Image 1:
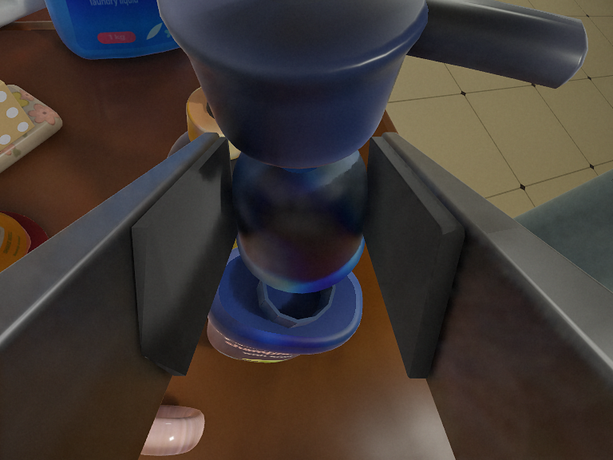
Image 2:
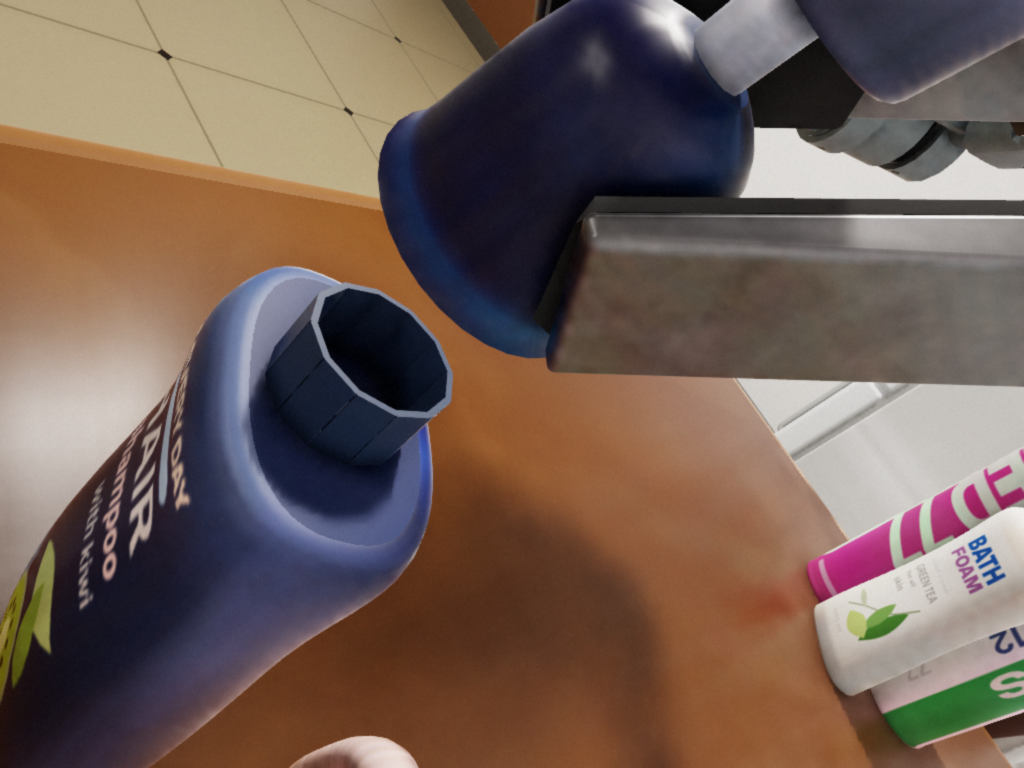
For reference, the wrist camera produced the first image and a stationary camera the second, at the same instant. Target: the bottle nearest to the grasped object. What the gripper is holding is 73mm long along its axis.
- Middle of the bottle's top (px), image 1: (299, 283)
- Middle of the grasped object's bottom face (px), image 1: (301, 229)
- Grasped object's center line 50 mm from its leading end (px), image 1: (298, 112)
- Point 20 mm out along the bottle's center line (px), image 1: (313, 270)
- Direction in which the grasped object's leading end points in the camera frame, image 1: [-0.01, 0.43, 0.90]
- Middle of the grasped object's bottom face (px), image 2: (496, 230)
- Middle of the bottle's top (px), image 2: (386, 348)
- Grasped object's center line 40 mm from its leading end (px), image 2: (721, 58)
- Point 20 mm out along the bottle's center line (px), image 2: (450, 280)
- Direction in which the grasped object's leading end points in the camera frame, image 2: [-0.66, 0.36, 0.66]
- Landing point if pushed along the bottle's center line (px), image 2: (358, 377)
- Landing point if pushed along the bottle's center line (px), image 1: (278, 264)

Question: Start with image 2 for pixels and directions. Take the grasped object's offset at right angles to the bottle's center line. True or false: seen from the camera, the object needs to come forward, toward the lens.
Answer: False

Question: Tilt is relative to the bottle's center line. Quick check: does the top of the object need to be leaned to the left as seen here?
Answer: Yes.

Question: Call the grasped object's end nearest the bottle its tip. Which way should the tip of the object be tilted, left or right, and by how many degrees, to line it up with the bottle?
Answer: Right, 7.5 degrees

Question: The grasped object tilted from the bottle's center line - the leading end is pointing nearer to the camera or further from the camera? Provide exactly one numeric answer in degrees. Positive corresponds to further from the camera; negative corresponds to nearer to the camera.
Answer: 13.2

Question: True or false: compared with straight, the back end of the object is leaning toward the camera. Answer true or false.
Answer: true

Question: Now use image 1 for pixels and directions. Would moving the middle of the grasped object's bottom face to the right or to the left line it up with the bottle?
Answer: Right

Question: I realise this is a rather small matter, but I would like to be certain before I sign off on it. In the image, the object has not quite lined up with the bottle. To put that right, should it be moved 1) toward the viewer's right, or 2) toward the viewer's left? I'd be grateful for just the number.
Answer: 1
